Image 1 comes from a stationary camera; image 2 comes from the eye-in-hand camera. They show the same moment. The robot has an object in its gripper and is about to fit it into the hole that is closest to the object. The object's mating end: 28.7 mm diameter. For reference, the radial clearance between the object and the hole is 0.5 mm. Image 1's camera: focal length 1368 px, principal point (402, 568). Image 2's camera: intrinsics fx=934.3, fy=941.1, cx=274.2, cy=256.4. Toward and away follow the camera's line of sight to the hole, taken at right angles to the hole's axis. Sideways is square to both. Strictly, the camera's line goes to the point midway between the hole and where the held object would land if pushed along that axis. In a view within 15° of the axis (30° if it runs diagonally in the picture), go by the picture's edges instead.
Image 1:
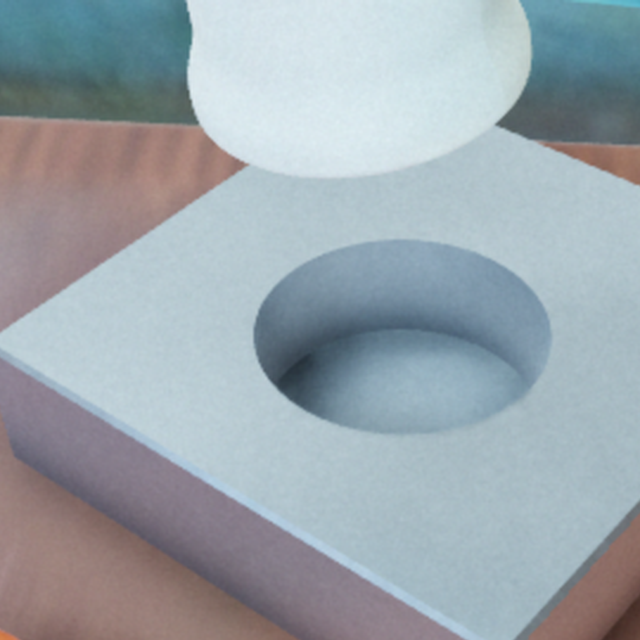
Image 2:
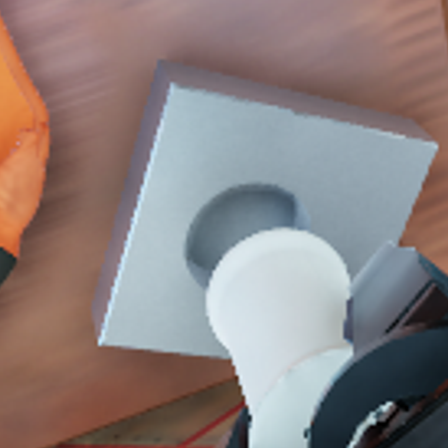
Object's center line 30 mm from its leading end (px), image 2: (314, 371)
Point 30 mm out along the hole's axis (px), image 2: (287, 315)
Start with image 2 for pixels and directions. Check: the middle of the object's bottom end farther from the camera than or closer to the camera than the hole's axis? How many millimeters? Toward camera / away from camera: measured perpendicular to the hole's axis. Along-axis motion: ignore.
Closer, 4 mm
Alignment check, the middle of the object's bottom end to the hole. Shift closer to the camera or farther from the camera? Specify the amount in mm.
Farther, 4 mm
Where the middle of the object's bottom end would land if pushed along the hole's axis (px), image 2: (243, 230)
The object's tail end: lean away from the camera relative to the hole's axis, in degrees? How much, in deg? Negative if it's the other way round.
-7
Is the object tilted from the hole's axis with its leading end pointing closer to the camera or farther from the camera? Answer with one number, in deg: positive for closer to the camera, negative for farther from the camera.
-7
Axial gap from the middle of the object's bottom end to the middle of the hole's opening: 27 mm
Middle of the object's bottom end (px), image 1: (362, 80)
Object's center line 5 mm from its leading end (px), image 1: (353, 25)
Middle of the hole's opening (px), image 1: (402, 330)
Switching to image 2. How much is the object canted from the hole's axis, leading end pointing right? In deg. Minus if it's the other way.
1
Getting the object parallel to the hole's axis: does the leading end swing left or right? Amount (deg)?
Left, 1°
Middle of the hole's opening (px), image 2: (249, 243)
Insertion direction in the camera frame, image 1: [-0.01, 0.64, 0.77]
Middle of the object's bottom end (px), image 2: (277, 294)
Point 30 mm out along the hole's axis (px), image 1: (405, 49)
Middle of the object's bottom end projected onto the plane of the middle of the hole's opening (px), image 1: (366, 330)
